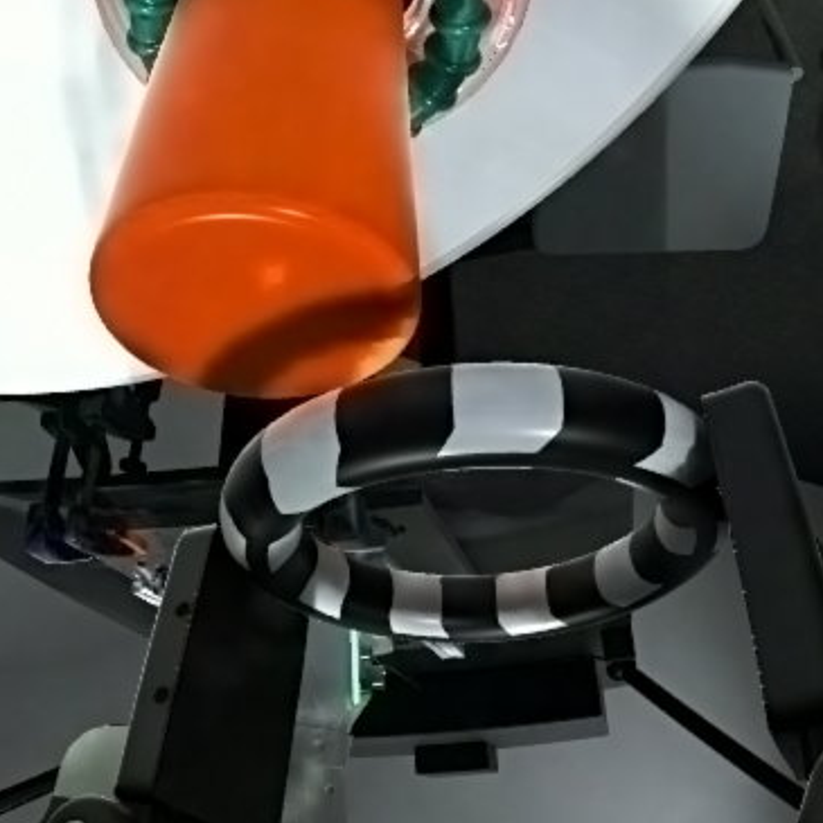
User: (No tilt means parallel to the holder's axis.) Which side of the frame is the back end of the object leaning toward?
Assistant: Left

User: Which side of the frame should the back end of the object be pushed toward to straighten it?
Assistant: Right

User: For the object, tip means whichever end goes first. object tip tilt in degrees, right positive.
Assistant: 2

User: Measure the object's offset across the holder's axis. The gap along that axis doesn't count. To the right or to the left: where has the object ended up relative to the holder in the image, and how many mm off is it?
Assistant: To the right, 26.7 mm

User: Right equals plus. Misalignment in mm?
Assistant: 26.7 mm

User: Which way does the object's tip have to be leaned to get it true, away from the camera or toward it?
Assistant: Toward

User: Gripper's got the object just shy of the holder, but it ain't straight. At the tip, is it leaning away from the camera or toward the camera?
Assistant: Away

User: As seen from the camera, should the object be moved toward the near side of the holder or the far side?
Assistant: near
